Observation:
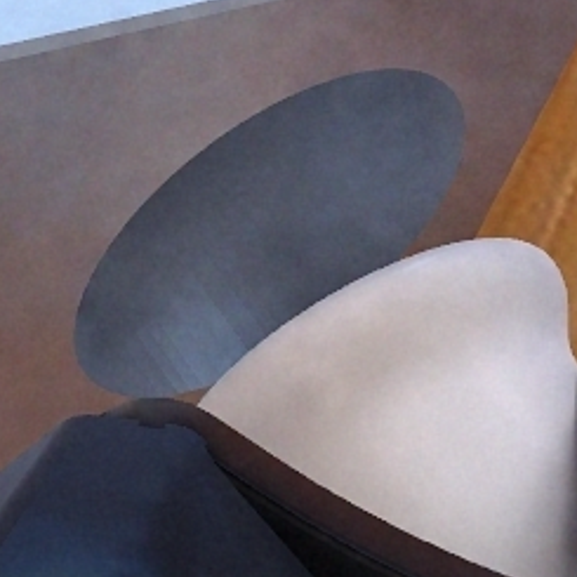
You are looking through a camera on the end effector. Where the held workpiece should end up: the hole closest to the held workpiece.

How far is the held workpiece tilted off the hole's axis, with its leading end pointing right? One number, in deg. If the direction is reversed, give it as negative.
5
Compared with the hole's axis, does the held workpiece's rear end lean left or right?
Left
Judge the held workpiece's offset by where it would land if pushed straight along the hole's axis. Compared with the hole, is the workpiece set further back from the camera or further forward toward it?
Further back
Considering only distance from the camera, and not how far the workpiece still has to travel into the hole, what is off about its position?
It is too far from the camera
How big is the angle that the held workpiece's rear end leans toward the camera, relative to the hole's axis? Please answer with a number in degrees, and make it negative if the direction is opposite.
-2
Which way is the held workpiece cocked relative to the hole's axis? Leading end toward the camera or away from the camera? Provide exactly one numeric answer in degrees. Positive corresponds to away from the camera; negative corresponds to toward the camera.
-2
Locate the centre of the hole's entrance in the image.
[277, 242]
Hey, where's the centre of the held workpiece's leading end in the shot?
[359, 368]
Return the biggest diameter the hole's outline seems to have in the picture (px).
464 px
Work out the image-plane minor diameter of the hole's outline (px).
212 px
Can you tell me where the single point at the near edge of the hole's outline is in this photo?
[205, 147]
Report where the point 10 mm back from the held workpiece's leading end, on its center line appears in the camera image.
[432, 488]
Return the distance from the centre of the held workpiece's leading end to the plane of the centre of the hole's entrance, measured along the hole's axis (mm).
8.1 mm
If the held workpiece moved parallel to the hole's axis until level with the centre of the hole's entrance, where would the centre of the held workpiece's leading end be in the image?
[295, 284]
